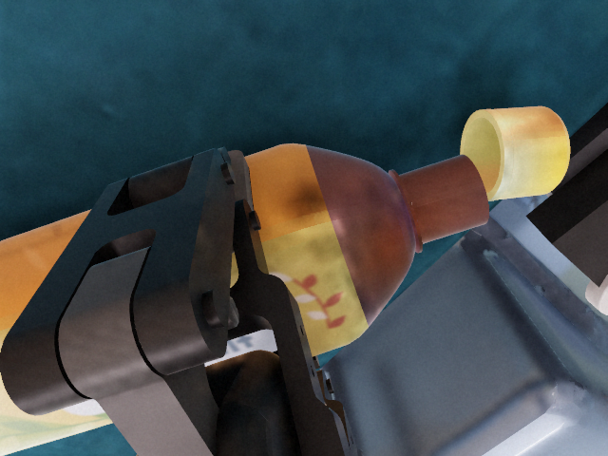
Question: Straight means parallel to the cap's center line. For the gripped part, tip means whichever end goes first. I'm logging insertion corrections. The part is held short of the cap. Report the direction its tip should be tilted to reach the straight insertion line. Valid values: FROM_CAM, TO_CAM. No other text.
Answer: FROM_CAM

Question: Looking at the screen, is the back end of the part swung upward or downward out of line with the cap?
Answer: downward

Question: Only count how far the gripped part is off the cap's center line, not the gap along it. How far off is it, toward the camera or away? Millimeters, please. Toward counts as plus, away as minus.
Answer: +1.2 mm

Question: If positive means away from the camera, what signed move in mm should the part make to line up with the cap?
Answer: +1.2 mm

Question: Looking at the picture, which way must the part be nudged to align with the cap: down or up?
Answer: Up

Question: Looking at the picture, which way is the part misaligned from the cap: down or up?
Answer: Down

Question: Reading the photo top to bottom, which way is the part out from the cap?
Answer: Toward the bottom
